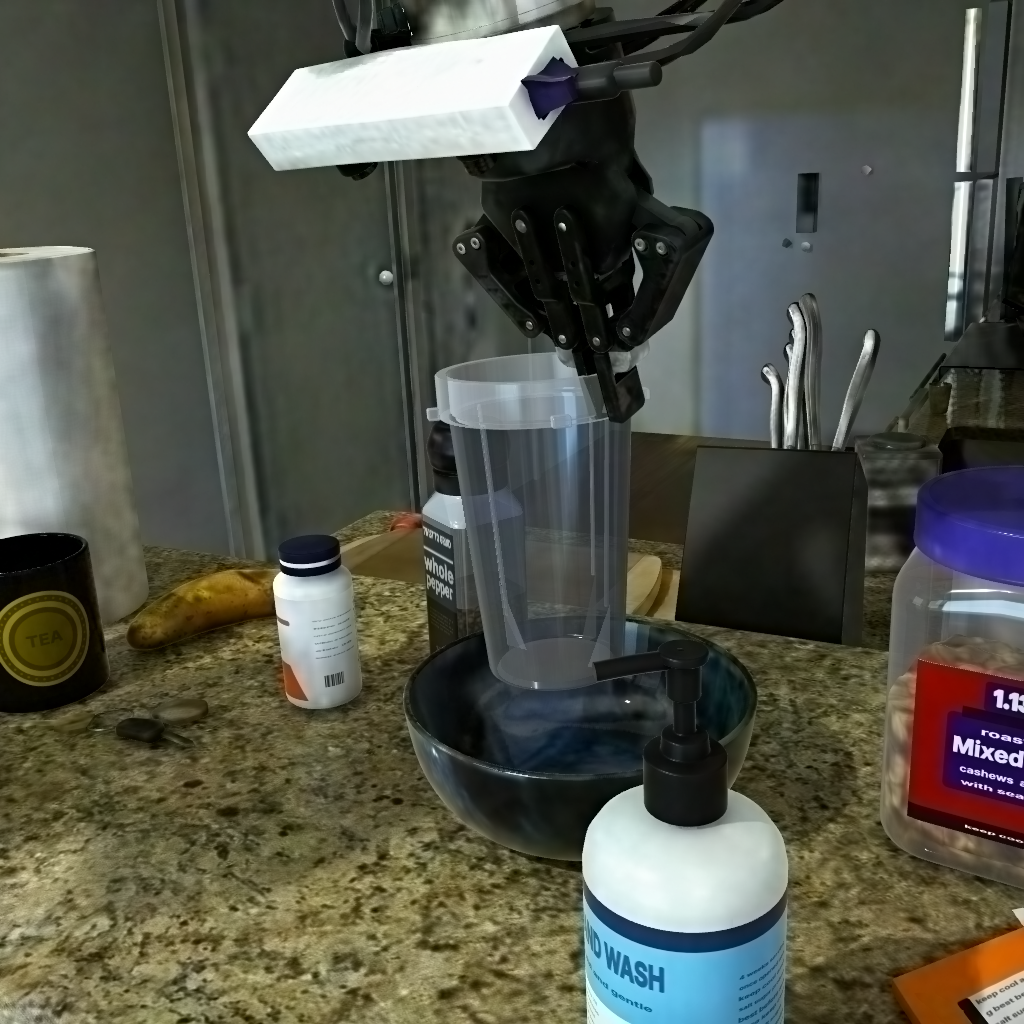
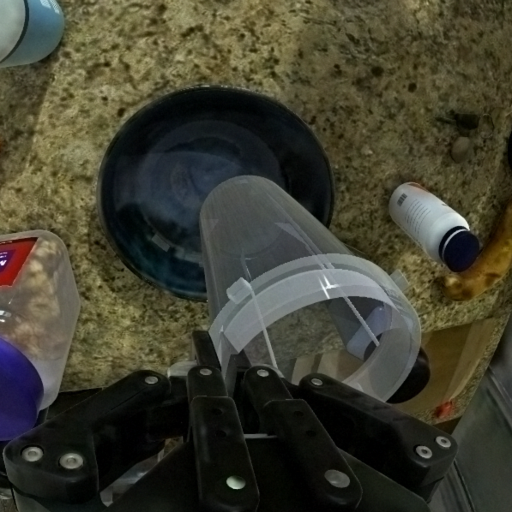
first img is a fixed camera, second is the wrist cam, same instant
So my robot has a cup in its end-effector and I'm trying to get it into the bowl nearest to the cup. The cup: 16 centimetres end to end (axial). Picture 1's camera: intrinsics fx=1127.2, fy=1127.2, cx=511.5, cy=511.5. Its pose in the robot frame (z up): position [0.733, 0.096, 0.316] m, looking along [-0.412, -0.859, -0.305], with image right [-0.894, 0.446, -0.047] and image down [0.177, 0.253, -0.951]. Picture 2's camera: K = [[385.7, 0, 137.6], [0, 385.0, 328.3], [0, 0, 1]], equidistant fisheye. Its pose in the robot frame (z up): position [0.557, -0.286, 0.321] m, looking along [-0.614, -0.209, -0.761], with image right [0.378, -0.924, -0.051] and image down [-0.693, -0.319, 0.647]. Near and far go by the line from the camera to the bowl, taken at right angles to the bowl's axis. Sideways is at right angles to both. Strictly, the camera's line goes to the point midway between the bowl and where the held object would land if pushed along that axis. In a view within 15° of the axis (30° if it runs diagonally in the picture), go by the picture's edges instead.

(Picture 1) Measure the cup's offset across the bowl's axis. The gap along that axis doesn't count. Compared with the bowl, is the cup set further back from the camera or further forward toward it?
Further back
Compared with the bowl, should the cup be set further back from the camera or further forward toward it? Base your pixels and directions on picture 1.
Further forward
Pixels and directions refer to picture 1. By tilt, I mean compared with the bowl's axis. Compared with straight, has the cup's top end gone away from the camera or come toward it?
Away
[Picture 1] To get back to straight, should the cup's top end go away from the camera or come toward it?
Toward
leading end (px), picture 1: (556, 664)
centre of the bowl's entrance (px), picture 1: (577, 685)
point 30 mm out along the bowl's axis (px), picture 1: (575, 632)
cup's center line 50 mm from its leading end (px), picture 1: (551, 575)
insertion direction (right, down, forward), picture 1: [0.05, 0.95, 0.31]
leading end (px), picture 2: (245, 218)
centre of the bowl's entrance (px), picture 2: (220, 206)
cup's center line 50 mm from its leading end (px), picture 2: (262, 251)
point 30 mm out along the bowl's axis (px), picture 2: (226, 222)
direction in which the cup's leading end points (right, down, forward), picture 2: [0.00, -0.66, 0.75]
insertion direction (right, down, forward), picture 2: [0.05, -0.65, 0.76]
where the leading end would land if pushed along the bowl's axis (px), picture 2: (244, 216)
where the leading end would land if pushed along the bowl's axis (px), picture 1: (557, 670)
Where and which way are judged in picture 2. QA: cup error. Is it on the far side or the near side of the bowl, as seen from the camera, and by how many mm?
Far side, 15.6 mm
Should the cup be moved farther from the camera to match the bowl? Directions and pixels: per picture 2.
No
